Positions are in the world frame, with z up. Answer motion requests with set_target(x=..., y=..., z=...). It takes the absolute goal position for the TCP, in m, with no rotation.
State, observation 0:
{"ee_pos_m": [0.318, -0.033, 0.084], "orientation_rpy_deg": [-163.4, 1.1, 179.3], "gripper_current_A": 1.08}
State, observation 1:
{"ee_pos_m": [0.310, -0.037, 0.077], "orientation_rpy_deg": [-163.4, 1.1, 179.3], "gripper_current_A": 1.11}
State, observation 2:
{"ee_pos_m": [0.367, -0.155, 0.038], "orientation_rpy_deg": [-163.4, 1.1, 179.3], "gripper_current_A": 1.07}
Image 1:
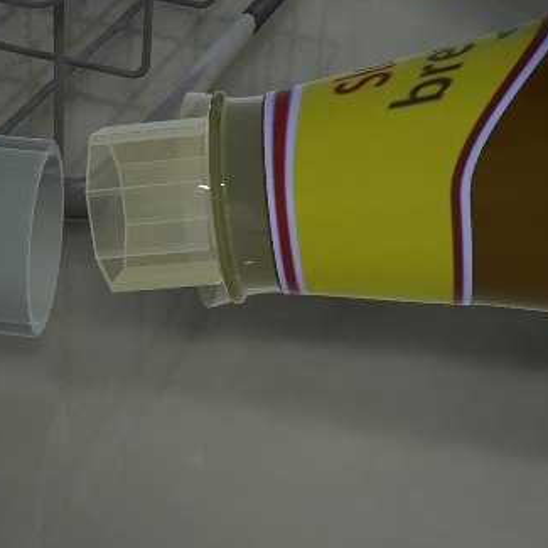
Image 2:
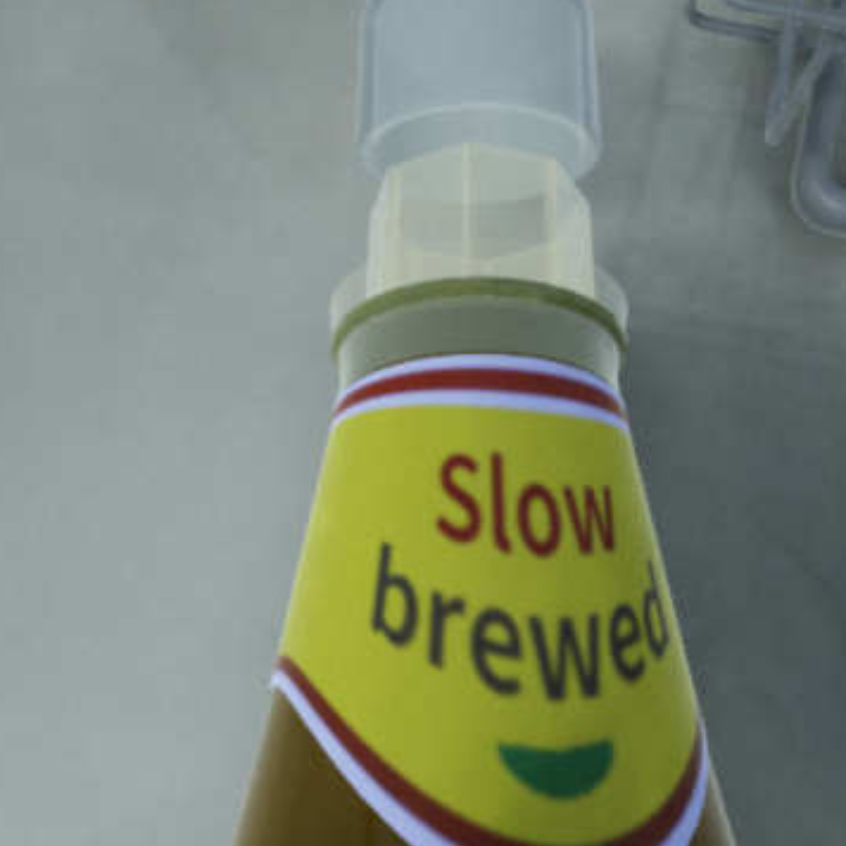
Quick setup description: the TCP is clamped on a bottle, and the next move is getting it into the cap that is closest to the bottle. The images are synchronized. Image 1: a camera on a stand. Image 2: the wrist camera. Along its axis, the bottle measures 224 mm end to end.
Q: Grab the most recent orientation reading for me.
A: [-163.4, 1.1, 179.3]
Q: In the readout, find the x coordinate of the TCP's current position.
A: 0.367 m
